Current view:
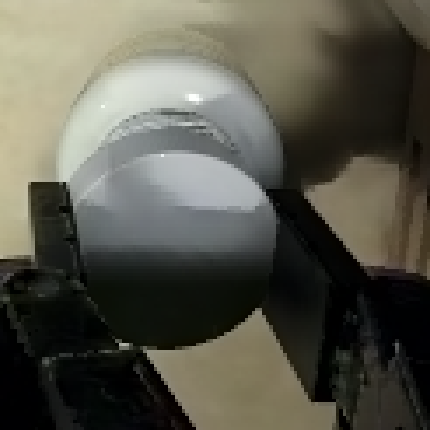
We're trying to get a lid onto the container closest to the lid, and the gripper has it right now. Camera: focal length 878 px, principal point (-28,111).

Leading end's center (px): (159,227)
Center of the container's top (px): (166,200)
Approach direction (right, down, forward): [0.21, -0.21, 0.95]
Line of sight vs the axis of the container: 18°
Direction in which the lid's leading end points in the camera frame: [0.02, -0.32, 0.95]
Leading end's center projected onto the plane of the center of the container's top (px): (160,180)
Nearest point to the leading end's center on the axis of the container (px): (166,249)
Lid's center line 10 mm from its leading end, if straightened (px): (159,246)
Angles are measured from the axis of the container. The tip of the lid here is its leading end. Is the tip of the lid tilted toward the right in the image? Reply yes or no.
no
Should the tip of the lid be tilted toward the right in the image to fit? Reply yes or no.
yes
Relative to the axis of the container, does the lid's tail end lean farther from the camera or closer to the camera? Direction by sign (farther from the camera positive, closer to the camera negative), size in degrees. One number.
7
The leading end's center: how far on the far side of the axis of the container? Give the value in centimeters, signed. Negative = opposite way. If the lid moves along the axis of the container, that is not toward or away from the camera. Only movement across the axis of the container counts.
-0.4
